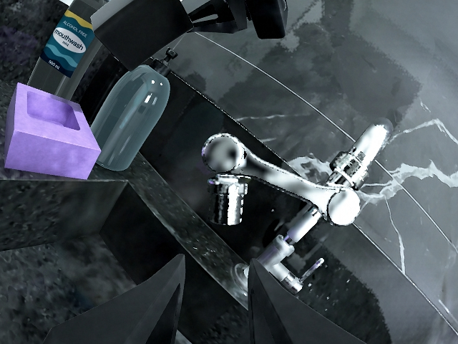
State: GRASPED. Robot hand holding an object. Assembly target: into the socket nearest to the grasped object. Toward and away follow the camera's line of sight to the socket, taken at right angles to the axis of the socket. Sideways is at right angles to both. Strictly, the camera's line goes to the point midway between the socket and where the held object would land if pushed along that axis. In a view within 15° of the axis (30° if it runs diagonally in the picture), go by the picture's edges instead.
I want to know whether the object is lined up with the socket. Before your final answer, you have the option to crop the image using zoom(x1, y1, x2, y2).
zoom(0, 0, 260, 260)
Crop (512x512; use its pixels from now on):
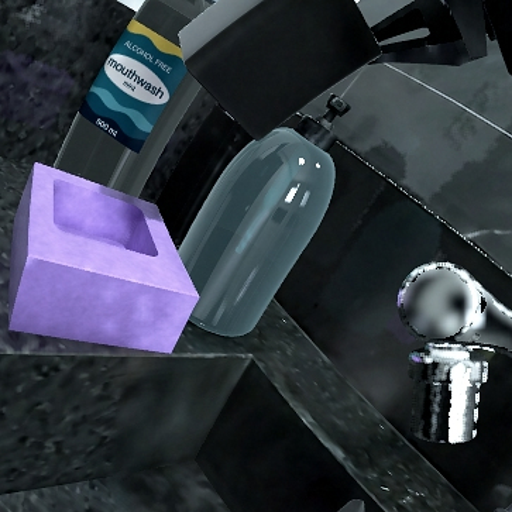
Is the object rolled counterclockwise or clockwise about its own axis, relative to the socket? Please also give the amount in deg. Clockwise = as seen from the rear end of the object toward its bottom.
clockwise, 0.1 degrees
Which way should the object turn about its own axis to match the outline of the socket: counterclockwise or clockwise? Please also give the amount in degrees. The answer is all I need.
counterclockwise, 0.1 degrees
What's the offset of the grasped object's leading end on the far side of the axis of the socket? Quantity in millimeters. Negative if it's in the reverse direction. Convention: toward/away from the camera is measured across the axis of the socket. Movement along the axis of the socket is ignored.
7.3
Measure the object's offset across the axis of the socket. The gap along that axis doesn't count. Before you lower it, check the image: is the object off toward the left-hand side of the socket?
No
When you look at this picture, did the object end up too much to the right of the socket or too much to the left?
right
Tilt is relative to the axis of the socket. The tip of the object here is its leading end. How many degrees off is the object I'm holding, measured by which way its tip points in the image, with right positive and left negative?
-16.6°
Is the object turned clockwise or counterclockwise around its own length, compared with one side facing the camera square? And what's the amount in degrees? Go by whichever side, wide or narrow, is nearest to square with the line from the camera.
counterclockwise, 23.4 degrees
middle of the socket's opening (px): (102, 216)
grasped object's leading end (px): (216, 85)
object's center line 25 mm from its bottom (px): (251, 57)
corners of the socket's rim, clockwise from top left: (53, 177), (140, 207), (160, 259), (53, 228)
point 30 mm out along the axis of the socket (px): (124, 171)
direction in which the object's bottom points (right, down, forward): [-0.82, 0.57, 0.07]
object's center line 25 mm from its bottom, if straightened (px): (242, 49)
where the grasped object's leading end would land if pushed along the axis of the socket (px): (134, 226)
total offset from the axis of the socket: 22.6 mm
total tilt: 17.8 degrees
